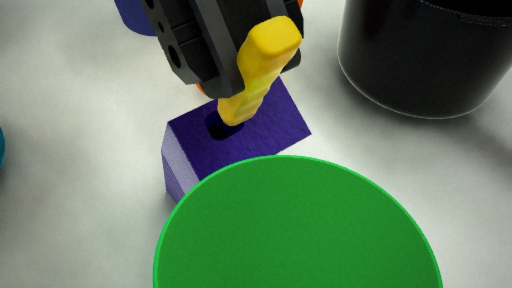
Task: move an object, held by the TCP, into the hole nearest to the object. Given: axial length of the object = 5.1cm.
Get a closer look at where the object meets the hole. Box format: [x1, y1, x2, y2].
[170, 40, 290, 160]
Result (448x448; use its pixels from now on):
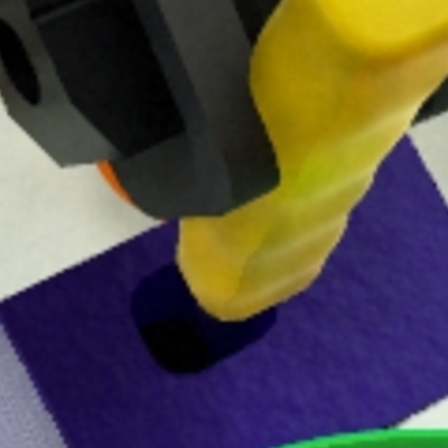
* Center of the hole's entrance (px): x=203, y=307
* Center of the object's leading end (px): x=245, y=265
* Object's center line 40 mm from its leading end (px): x=354, y=57
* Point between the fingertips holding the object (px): x=272, y=61
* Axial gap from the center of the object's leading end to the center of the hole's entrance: 13.3 mm
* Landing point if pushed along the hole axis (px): x=217, y=301

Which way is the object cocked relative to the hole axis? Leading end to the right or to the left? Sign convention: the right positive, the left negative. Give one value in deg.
1.1

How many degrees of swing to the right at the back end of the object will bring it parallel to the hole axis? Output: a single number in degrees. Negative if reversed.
1.1

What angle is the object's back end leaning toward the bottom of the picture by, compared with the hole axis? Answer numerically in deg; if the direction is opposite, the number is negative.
-5.2

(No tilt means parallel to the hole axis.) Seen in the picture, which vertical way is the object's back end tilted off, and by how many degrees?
Up, 5.2°

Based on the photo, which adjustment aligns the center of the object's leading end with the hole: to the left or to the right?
Left

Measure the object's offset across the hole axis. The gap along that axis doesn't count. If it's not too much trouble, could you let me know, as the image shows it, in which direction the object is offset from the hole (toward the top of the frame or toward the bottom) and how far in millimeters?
Toward the top of the frame, 0.7 mm

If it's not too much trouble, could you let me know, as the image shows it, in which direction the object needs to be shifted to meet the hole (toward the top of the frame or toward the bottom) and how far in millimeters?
Toward the bottom of the frame, 0.7 mm
